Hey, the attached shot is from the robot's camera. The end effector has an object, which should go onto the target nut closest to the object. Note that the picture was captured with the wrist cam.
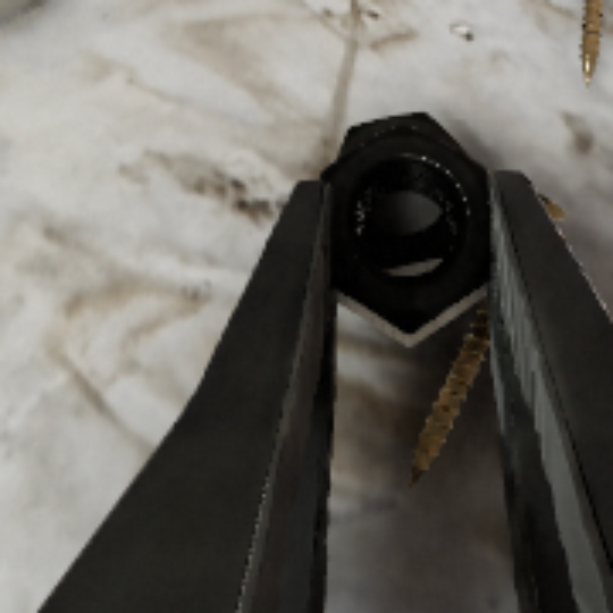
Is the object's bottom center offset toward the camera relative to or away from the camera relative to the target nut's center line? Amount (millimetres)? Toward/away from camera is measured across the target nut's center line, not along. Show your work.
Bottom at (406, 242), target nut at (401, 185)
Gap along the axis ≈ 5.2 mm
Pushed straight on, it lands at (405, 252)
Its miss has a component of 66.8 px toward the camera
Scale that way ≈ 7.59 px/mm
Offset = 66.8 / 7.59 = 8.8 mm
=> toward, 8.8 mm
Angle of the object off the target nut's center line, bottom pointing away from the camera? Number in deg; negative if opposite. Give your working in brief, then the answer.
If it were straight, the object would be seen about 14° from end-on
It's seen about 12° from end-on
Its top leans 14 - 12 = 2° toward the camera, so its bottom points away from the camera
=> 2
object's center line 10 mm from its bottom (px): (405, 222)
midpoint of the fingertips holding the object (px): (405, 213)
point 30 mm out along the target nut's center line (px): (400, 100)
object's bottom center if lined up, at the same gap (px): (401, 173)
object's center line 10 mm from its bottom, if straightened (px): (406, 220)
